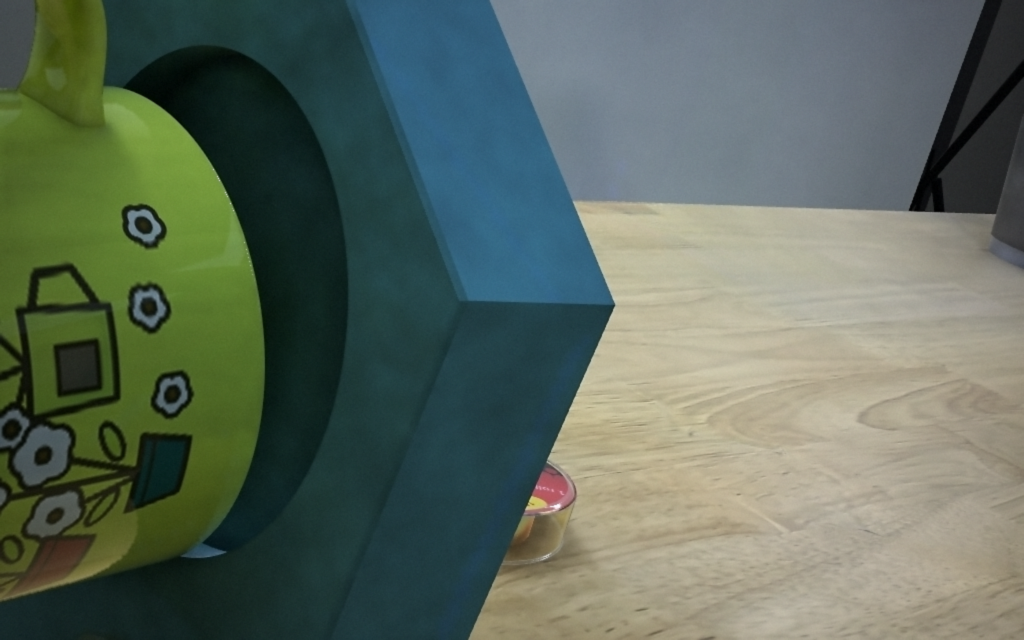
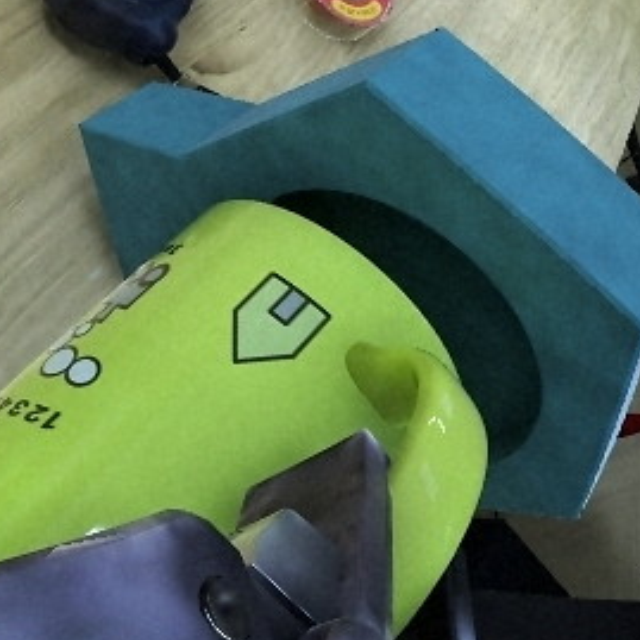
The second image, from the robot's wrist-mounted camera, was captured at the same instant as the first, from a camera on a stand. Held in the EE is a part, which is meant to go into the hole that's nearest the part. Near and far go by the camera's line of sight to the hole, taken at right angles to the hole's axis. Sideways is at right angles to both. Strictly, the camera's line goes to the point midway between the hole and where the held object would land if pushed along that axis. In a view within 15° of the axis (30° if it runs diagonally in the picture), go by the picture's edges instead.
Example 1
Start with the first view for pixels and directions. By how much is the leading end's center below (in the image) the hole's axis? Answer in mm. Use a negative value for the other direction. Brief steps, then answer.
Leading end at [121, 325], hole at [186, 301]
Gap along the axis ≈ 5.5 mm
Pushed straight in, it lands at [148, 325]
Its miss has a component of 25.1 px down in the image
Scale that way ≈ 5.65 px/mm
Offset = 25.1 / 5.65 = 4.4 mm
Answer: 4.4

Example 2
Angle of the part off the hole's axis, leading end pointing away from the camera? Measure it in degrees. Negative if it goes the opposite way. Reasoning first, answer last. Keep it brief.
If it were straight, the part would be seen about 58° from end-on
It's seen about 57° from end-on
Its rear end leans 58 - 57 = 1° towards the camera, so its leading end points away from the camera
Answer: 1

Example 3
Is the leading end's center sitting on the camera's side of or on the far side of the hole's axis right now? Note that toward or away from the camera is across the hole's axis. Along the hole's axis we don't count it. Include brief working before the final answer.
The first view: leading end at [121, 325], hole at [186, 301]
The second view: leading end at [321, 334], hole at [375, 344]
Let g be the gap along the axis, d the offset away from the first view's camera, and s the offset downward in the first view
s ≈ 4.4 mm
In the first view it looks 11.2 mm out along the axis: 0.83 g + 0.56 d = 11.2
In the second view it looks -12.0 mm across the axis (right is positive): -1.0 d - 0.05 s = -12.0
Solving: g = 5.5 mm, d = 11.8 mm
Answer: far side

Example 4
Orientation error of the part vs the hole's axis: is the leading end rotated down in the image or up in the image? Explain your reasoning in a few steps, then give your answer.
Leading end at [121, 325]
10 mm back along its center line: [72, 332]
If it were straight, that would be at [71, 324]
The difference has a component of 7.7 px down in the image
At about 5.77 px/mm, that's 7.7 / 5.77 = 1.3 mm
Its rear end leans asin(1.3 / 10) = 7° that way, so its leading end points up in the image
Answer: up
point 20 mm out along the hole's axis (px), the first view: [86, 298]
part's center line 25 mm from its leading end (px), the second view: [257, 404]
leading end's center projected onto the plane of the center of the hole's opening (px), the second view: [334, 320]
